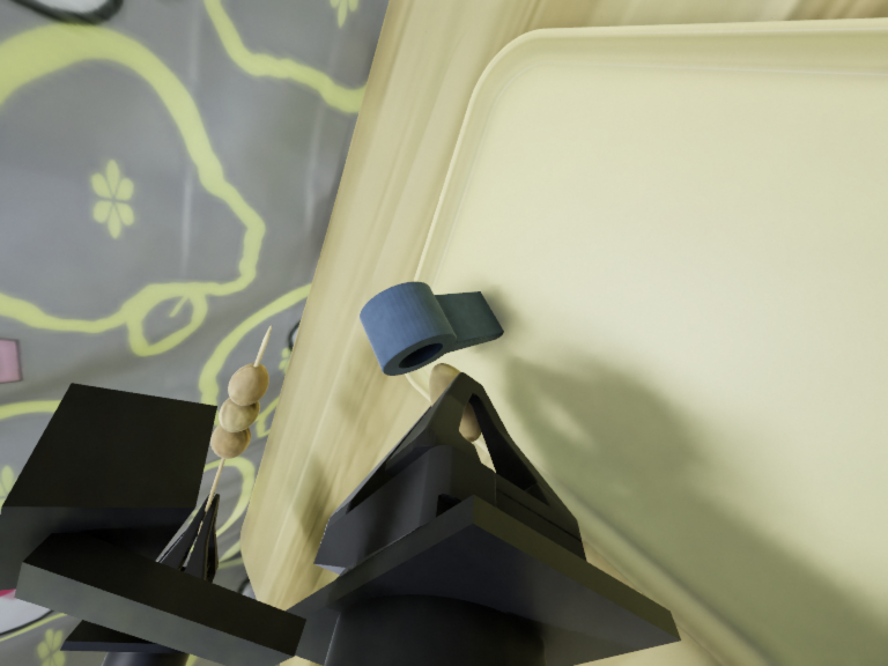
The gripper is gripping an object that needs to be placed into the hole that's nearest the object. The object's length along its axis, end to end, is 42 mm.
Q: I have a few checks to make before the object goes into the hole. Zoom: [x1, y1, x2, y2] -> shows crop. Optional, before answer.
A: [360, 320, 500, 460]
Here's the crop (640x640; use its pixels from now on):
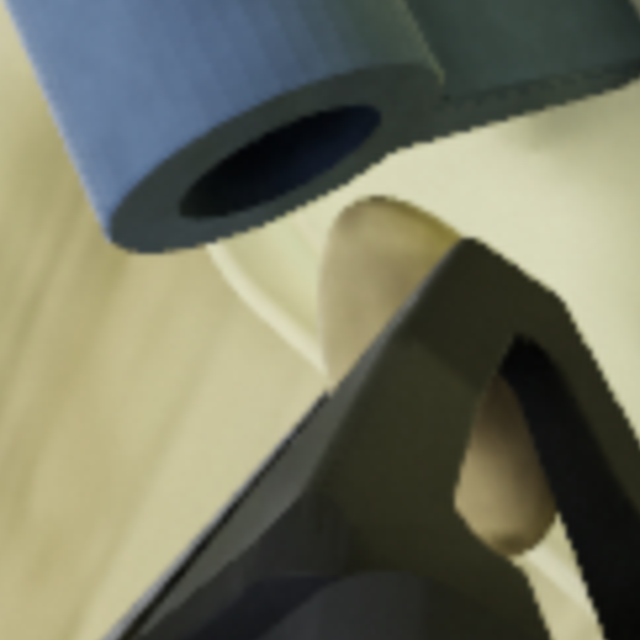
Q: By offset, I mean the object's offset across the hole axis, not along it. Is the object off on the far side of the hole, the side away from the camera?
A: Yes
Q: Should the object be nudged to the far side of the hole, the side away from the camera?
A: No
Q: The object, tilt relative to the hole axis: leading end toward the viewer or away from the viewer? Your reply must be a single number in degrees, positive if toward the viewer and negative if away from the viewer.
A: 2
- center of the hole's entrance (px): (279, 163)
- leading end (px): (355, 201)
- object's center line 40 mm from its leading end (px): (518, 531)
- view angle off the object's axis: 76°
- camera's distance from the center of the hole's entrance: 18.0 cm
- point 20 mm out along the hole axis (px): (357, 323)
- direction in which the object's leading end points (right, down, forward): [-0.44, -0.85, 0.31]
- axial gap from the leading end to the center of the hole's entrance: 6.3 mm
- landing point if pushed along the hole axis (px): (331, 154)
